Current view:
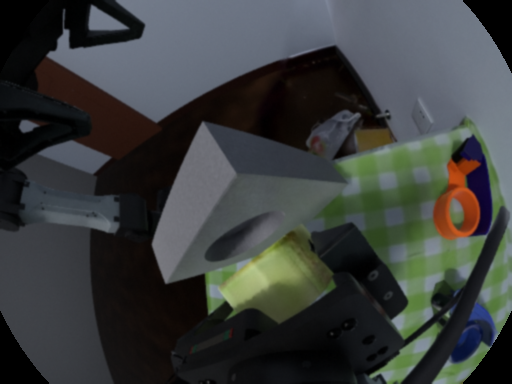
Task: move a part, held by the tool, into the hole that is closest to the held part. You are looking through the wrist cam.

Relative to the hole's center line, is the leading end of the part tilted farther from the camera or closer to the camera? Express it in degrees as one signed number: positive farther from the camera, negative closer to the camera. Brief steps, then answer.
If it were straight, the part would be seen about 81° from end-on
It's seen about 87° from end-on
Its tail end leans 87 - 81 = 6° farther from the camera, so its leading end points closer to the camera
Final answer: -6
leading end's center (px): [261, 257]
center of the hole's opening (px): [246, 239]
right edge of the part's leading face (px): [300, 225]
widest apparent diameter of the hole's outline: 91 px
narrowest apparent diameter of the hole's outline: 27 px
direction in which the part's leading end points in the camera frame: [-0.61, -0.73, 0.32]
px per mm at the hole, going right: 1.1
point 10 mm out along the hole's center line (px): [251, 247]
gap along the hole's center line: 26.1 mm
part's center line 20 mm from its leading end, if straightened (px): [274, 278]
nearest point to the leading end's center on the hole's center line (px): [260, 262]
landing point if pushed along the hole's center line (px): [245, 230]
